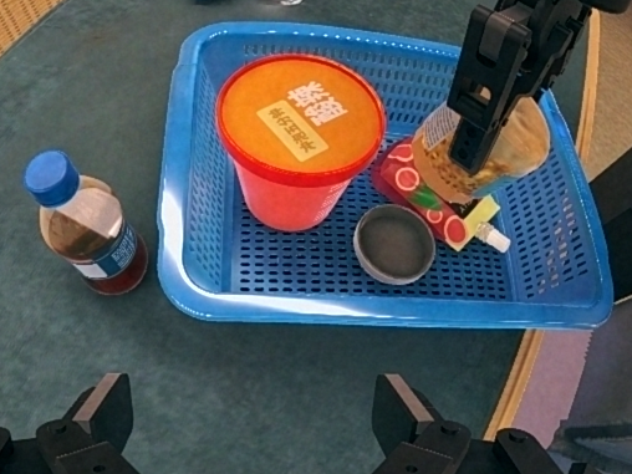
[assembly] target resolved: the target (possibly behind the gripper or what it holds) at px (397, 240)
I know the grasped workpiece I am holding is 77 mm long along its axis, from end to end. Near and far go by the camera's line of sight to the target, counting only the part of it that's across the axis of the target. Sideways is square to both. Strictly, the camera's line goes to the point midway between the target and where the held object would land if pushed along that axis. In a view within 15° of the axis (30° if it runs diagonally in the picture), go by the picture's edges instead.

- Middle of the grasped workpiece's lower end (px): (447, 163)
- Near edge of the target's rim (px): (376, 268)
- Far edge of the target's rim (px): (415, 215)
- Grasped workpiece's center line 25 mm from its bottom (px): (469, 148)
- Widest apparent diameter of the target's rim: 77 px
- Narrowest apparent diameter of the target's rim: 65 px
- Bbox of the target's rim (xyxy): [359, 206, 432, 276]
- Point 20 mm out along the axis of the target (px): (404, 230)
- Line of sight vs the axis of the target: 31 degrees
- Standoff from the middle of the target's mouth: 79.7 mm
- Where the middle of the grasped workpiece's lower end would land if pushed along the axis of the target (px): (412, 214)
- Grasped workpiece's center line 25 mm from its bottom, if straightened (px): (461, 143)
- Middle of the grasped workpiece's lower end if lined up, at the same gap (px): (431, 192)
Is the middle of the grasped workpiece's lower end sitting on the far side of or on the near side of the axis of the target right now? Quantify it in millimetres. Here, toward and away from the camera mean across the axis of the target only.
31.5 mm to the far side
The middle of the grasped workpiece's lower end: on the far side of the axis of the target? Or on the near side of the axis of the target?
Far side
